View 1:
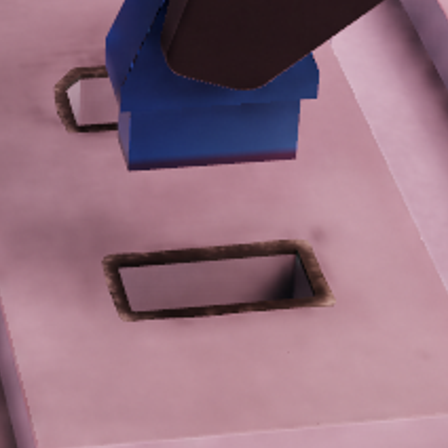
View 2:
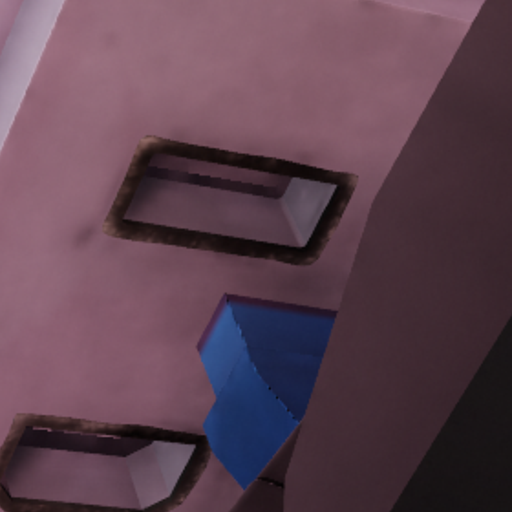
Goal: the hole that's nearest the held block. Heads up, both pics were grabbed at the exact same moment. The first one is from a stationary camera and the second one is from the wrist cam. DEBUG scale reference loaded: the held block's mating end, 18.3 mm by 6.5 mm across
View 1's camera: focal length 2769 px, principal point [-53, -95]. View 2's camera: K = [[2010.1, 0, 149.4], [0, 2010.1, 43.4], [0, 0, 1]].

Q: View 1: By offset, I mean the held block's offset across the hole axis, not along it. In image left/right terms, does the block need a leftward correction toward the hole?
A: No
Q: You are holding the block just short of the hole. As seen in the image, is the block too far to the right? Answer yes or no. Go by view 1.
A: No
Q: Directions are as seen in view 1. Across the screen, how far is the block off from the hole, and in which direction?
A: 2.0 mm to the left
